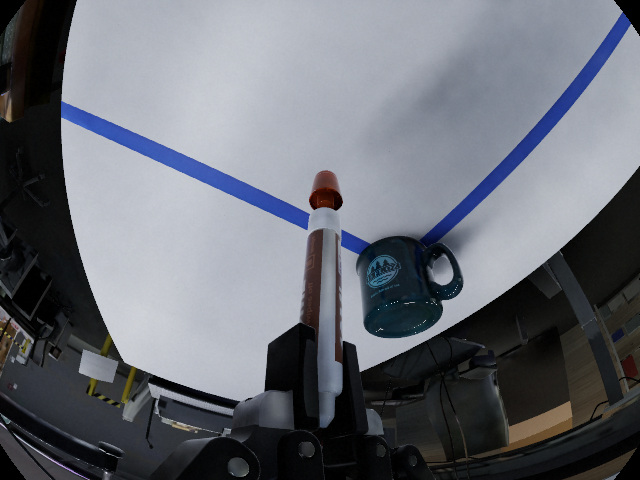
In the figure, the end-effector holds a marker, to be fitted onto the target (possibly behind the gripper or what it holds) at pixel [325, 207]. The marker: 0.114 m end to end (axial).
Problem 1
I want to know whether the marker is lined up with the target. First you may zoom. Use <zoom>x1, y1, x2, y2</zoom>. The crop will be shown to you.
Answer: <zoom>270, 170, 370, 270</zoom>
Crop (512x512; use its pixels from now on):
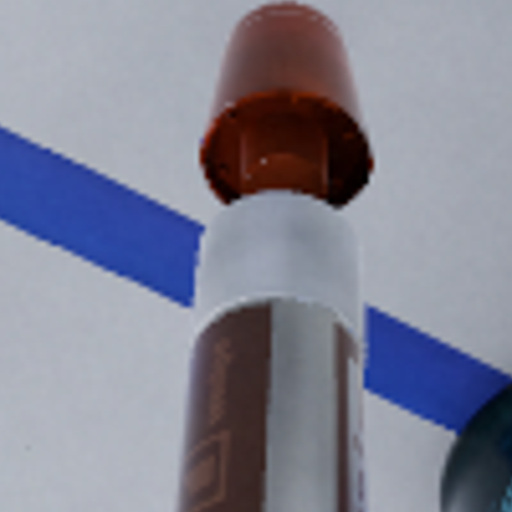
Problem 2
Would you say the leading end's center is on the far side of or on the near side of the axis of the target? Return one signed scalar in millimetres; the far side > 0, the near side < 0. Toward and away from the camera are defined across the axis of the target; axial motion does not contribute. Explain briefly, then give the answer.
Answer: Leading end at (280, 254), target at (283, 190)
Gap along the axis ≈ 0.7 mm
Pushed straight on, it lands at (280, 250)
Its miss has a component of 60.2 px to the far side
Scale that way ≈ 7.37 px/mm
Offset = 60.2 / 7.37 = 8.2 mm
Answer: 8.2
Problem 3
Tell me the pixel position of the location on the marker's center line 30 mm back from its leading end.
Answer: (272, 464)
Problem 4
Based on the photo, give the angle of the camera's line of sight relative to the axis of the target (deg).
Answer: 37 deg
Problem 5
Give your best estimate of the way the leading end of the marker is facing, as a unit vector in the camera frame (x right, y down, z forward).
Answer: [0.04, -0.70, 0.71]
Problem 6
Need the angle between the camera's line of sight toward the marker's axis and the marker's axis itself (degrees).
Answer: 40 deg
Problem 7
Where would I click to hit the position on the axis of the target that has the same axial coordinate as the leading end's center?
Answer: (283, 194)
